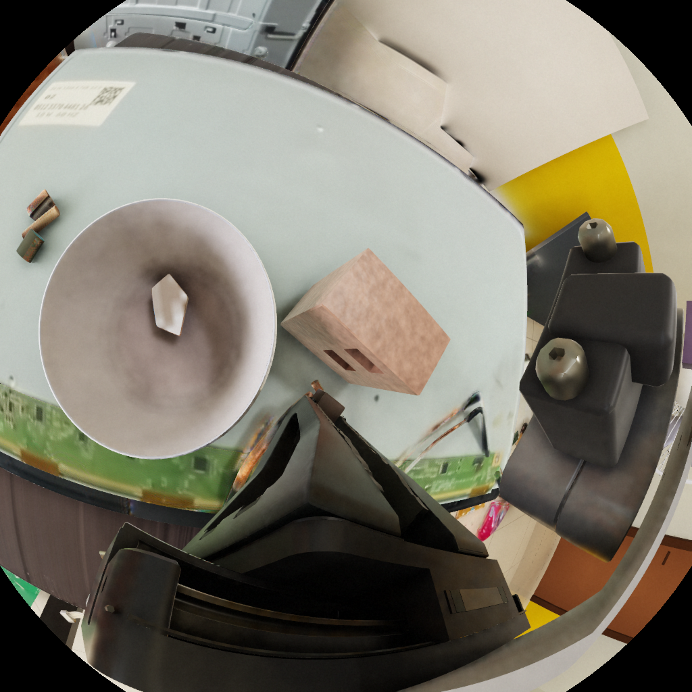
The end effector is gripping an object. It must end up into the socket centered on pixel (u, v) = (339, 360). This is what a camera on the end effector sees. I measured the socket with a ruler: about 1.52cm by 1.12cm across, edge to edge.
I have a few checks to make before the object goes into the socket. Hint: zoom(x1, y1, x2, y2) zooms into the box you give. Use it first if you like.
zoom(300, 310, 410, 420)
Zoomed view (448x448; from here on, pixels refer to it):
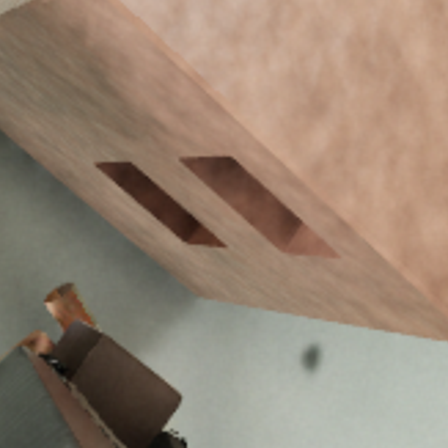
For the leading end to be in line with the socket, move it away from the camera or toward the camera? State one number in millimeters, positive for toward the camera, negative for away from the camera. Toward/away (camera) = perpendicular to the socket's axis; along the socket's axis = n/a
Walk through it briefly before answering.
Leading end at (130, 356), socket at (159, 204)
Gap along the axis ≈ 16.3 mm
Pushed straight in, it lands at (216, 233)
Its miss has a component of 9.4 px toward the camera
Scale that way ≈ 2.27 px/mm
Offset = 9.4 / 2.27 = 4.1 mm
Answer: -4.1
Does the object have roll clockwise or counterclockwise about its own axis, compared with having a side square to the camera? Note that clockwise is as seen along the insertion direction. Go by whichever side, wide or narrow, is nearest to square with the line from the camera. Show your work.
Across its leading end, its midline runs from (88, 322) to (171, 387)
Square to the camera, that would run from (84, 321) to (177, 390)
So it's rolled about 26° clockwise
Answer: Clockwise
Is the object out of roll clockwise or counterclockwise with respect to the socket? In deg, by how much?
Clockwise, 3°
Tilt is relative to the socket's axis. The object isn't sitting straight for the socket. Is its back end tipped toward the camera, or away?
Away
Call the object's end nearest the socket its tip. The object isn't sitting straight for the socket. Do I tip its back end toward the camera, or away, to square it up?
Toward
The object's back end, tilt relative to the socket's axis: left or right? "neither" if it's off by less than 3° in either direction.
neither
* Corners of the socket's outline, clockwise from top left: (92, 163), (129, 160), (229, 248), (185, 243)
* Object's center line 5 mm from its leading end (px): (102, 393)
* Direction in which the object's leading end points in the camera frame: [0.59, -0.77, 0.23]
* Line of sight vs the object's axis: 87°
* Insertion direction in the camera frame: [0.56, -0.77, 0.30]
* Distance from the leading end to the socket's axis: 8.1 mm
